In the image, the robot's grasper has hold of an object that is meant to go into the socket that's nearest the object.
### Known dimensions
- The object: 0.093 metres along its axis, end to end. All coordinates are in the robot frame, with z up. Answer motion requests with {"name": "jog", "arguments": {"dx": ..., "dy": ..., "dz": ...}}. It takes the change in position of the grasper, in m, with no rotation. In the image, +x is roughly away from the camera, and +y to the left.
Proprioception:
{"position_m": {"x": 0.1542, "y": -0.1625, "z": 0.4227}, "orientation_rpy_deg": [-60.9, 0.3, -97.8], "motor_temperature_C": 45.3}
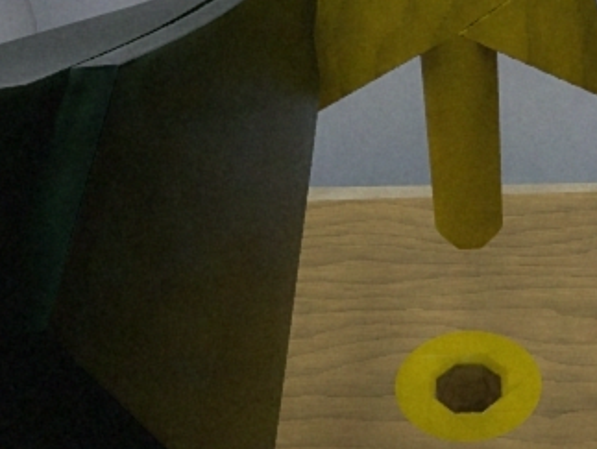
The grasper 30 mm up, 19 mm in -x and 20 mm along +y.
{"name": "jog", "arguments": {"dx": -0.0190, "dy": 0.0200, "dz": 0.0300}}
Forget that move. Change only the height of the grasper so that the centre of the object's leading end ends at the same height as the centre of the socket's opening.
{"name": "jog", "arguments": {"dx": 0.0000, "dy": 0.0000, "dz": -0.0297}}
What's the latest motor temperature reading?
45.3 C
